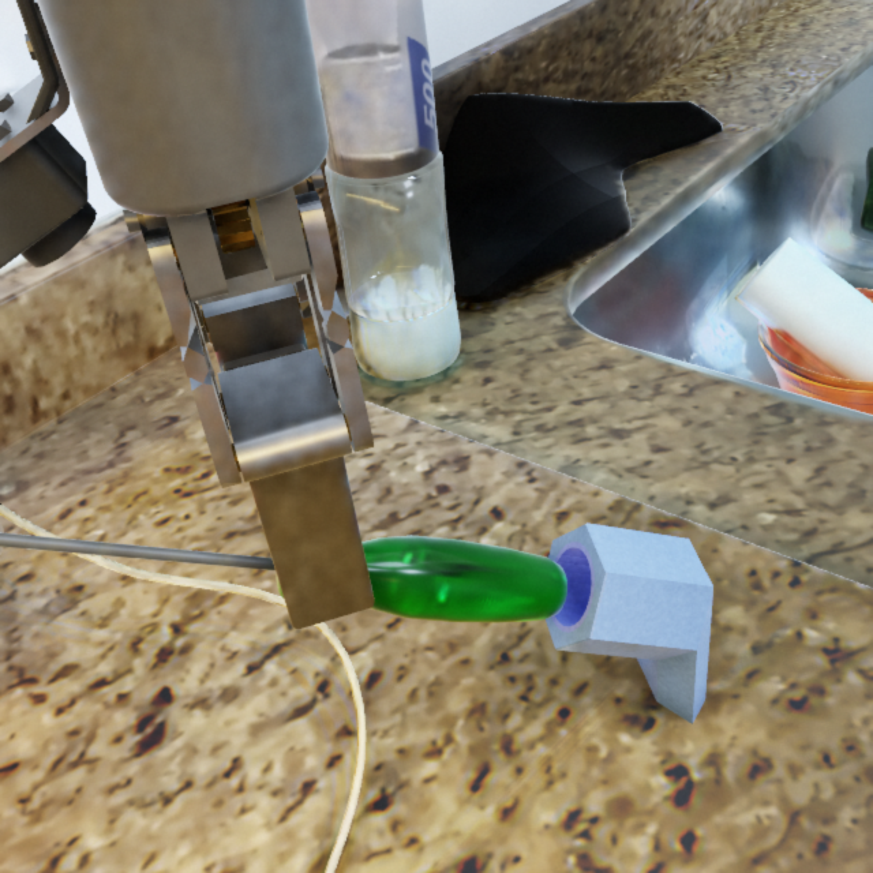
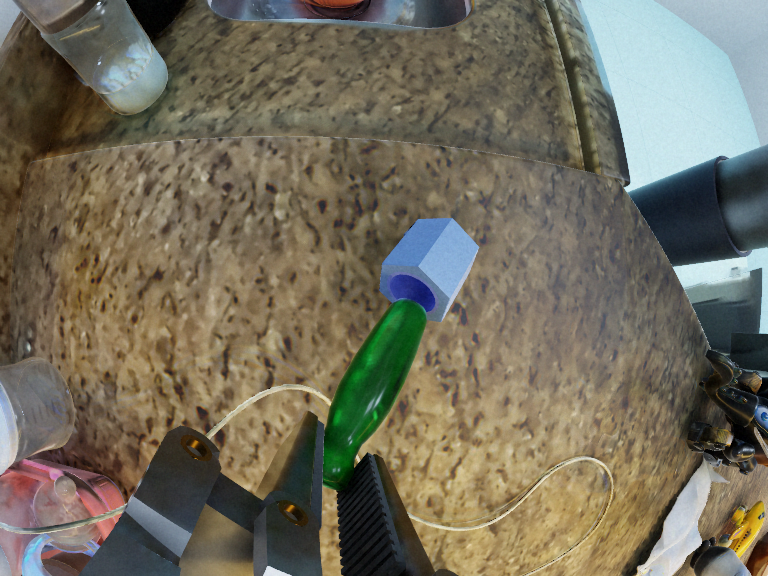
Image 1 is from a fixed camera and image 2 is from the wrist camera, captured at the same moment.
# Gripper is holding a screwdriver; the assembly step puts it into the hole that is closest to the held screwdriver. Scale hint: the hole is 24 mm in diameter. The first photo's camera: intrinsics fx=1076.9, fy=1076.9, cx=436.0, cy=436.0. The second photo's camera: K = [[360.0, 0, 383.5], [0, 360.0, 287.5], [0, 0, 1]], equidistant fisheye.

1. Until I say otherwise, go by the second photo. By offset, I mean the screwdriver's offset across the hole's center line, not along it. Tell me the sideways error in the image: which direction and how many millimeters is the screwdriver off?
Right, 3.3 mm

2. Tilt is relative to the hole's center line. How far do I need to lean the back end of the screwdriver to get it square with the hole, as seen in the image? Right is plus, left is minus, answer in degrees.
-5°

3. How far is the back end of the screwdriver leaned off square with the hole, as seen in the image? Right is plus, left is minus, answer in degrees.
5°
